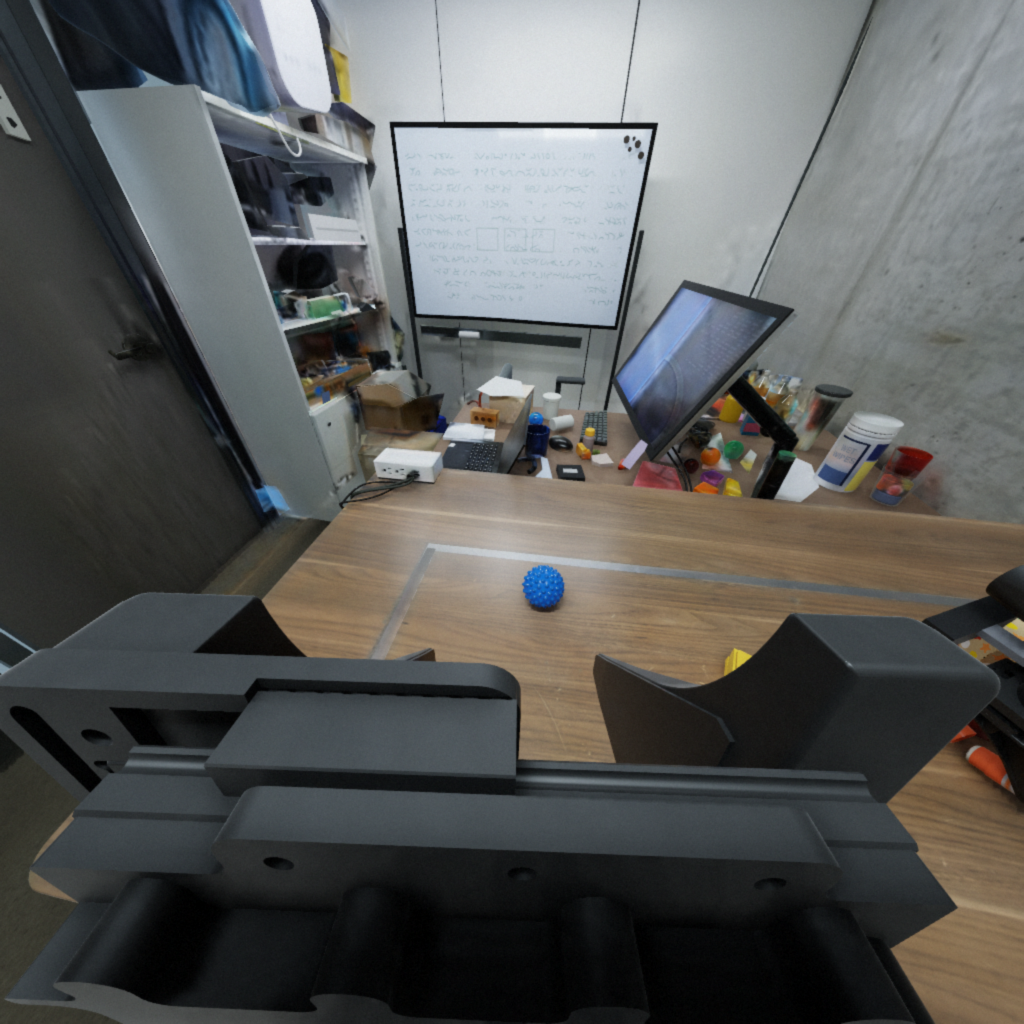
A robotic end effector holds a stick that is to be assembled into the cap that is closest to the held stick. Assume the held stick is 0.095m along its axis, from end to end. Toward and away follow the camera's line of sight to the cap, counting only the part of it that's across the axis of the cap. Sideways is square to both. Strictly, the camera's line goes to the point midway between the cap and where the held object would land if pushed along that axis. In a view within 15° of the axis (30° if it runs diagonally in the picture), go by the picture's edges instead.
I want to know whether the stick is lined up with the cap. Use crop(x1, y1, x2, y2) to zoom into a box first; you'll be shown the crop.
crop(920, 690, 1020, 790)
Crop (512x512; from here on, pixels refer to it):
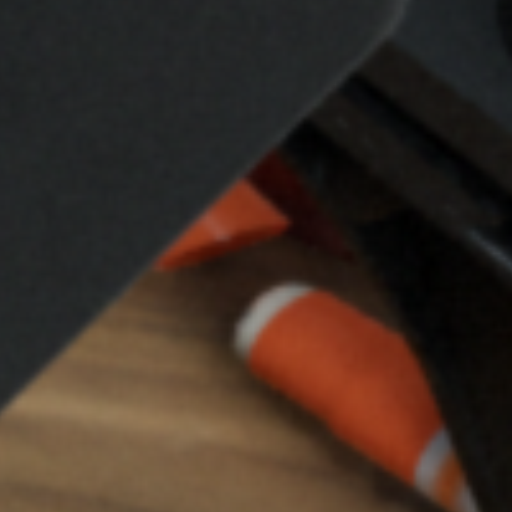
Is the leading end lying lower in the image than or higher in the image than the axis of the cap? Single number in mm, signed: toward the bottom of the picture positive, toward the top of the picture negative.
4.0
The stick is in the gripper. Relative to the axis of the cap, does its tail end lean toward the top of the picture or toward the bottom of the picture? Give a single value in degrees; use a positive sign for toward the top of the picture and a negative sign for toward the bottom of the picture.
19
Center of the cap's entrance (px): (221, 246)
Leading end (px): (267, 318)
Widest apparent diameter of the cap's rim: 130 px
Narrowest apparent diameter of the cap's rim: 15 px
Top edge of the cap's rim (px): (284, 225)
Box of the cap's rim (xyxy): [160, 224, 283, 268]
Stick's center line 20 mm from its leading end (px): (408, 407)
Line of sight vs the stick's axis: 74°
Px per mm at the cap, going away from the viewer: 0.7
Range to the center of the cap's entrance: 69.4 cm
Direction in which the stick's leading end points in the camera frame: [-0.20, -0.26, 0.94]
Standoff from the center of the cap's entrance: 12.4 mm
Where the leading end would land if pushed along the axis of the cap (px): (202, 255)
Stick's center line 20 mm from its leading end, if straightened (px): (381, 429)
